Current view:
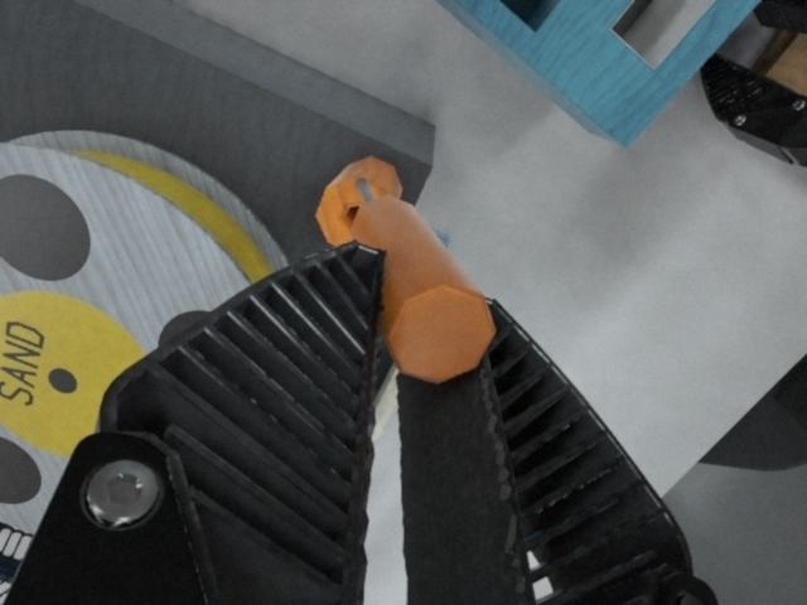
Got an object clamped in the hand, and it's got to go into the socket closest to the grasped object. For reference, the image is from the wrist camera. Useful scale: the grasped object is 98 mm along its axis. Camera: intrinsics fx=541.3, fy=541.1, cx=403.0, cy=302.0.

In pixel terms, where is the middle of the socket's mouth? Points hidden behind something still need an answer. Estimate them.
x=354, y=216

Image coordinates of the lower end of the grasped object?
x=360, y=182

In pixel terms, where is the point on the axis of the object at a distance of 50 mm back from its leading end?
x=386, y=231

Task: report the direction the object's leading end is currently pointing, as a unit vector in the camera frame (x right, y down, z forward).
[-0.18, -0.40, 0.90]

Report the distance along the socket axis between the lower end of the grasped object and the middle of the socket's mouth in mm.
2.8 mm

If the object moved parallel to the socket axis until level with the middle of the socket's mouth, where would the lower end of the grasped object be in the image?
x=362, y=180

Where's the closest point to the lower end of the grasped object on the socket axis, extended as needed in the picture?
x=352, y=219

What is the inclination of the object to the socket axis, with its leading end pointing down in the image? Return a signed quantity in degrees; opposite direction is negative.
-1

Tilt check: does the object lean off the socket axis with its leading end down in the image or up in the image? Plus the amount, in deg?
Up, 1°

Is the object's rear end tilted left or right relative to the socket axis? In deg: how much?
Right, 14°

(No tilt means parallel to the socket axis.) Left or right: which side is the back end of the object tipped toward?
Right

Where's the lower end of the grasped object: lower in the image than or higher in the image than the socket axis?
Higher
